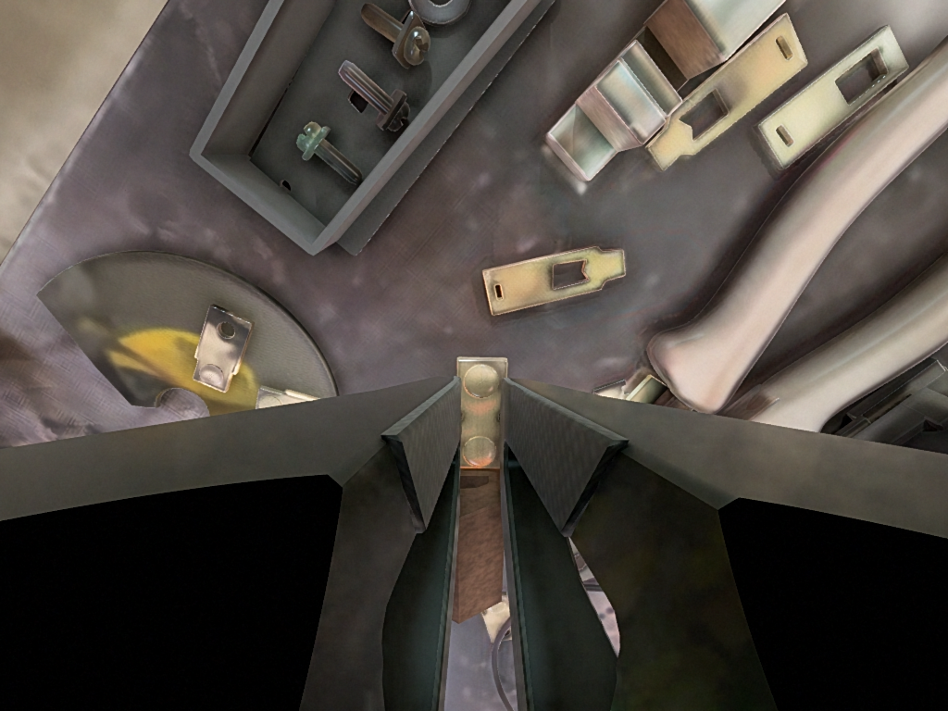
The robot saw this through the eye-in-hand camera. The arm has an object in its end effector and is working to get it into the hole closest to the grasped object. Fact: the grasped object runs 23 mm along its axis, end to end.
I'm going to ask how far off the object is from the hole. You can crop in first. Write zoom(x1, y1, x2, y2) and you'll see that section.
zoom(380, 340, 560, 520)
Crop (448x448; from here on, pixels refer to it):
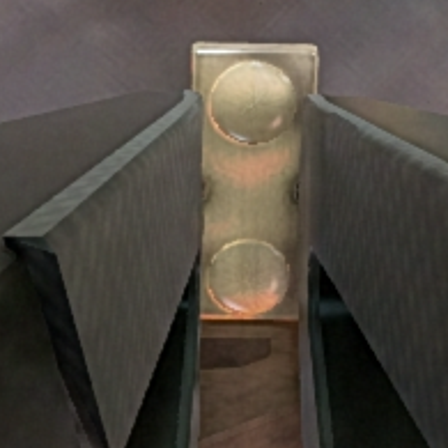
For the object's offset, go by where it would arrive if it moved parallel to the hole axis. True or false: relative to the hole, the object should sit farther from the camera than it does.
False
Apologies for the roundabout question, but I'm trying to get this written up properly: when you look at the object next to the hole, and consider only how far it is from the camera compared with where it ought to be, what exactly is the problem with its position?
It's too far from the camera
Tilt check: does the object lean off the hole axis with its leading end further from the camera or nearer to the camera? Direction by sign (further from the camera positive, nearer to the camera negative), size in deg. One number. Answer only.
-4
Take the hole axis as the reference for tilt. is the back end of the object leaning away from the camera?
yes
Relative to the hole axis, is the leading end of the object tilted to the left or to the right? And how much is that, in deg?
Left, 1 deg
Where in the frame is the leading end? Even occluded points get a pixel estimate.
x=247, y=318
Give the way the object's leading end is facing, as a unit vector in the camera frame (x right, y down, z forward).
[-0.02, 0.95, 0.30]
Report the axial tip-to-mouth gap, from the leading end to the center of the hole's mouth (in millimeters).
0.9 mm
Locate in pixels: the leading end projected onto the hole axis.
x=200, y=343
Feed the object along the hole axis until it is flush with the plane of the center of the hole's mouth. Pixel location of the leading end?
x=247, y=327
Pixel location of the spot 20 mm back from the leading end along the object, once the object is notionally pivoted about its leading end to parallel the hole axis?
x=251, y=96
